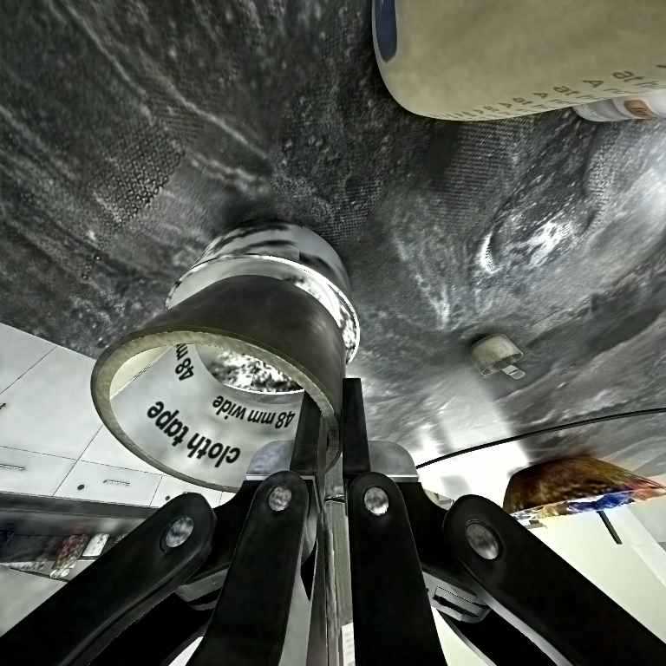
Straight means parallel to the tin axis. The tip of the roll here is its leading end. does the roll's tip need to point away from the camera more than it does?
no

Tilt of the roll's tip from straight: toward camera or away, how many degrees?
Away, 10°

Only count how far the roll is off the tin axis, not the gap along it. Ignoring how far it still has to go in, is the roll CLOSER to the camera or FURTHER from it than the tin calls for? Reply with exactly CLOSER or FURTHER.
CLOSER

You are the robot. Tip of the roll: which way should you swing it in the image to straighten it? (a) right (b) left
b

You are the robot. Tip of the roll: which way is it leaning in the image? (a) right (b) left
a
